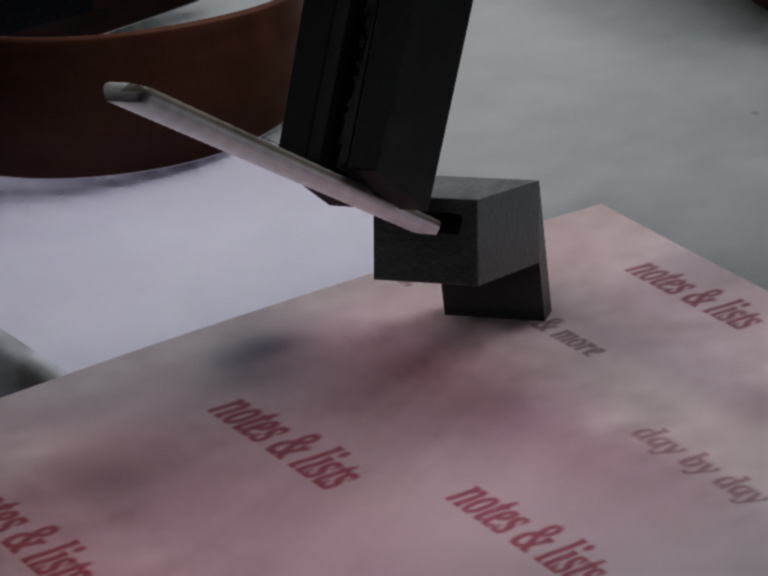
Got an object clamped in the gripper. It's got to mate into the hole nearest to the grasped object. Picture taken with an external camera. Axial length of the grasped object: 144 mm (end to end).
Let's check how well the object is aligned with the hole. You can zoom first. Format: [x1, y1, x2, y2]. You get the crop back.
[350, 160, 470, 280]
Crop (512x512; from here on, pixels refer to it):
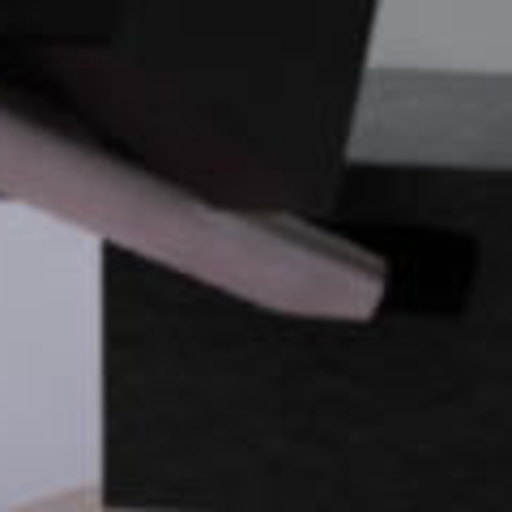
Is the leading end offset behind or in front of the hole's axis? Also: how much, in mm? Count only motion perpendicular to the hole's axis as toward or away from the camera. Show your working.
Leading end at (337, 288), hole at (397, 269)
Gap along the axis ≈ 6.4 mm
Pushed straight in, it lands at (385, 272)
Its miss has a component of 12.1 px away from the viewer
Scale that way ≈ 17.23 px/mm
Offset = 12.1 / 17.23 = 0.7 mm
Final answer: Behind, 0.7 mm
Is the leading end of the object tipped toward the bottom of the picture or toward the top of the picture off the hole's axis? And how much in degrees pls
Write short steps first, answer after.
Leading end at (337, 288)
30 mm back along its center line: (104, 185)
If it were straight, that would be at (100, 365)
The difference has a component of 169.5 px toward the top of the picture
At about 19.85 px/mm, that's 169.5 / 19.85 = 8.5 mm
Its rear end leans asin(8.5 / 30) = 16° that way, so its leading end points toward the bottom of the picture
Final answer: Down, 16°
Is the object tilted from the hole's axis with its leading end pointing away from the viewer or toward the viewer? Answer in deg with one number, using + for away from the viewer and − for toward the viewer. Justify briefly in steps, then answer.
Leading end at (337, 288)
30 mm back along its center line: (104, 185)
If it were straight, that would be at (100, 365)
The difference has a component of 47.9 px toward the viewer
At about 17.89 px/mm, that's 47.9 / 17.89 = 2.7 mm
Its rear end leans asin(2.7 / 30) = 5° that way, so its leading end points away from the viewer
Final answer: 5
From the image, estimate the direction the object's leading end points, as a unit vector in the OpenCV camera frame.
[0.40, 0.15, 0.90]
